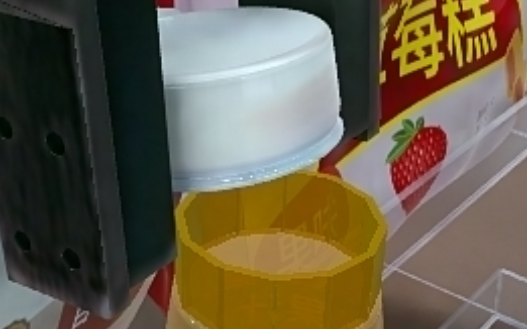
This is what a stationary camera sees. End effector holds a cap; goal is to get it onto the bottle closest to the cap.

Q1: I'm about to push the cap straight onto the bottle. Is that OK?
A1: No. Swing the cap's upper end 9° to the right and 8° toward the viewer, pivoting on its bottom. Shift the cap 9.8 mm to the right and 9.9 mm toward the viewer. Then push it straight on.
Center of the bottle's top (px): (281, 218)
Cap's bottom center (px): (221, 143)
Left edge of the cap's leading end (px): (98, 156)
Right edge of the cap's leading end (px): (343, 129)
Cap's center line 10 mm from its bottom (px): (211, 82)
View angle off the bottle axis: 58°
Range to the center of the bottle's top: 16.9 cm
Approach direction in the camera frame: [-0.07, 0.83, 0.56]
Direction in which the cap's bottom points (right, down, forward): [0.10, 0.89, 0.45]
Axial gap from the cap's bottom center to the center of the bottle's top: 7.5 mm
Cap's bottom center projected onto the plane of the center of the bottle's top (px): (220, 184)
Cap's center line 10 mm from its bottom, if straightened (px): (222, 85)
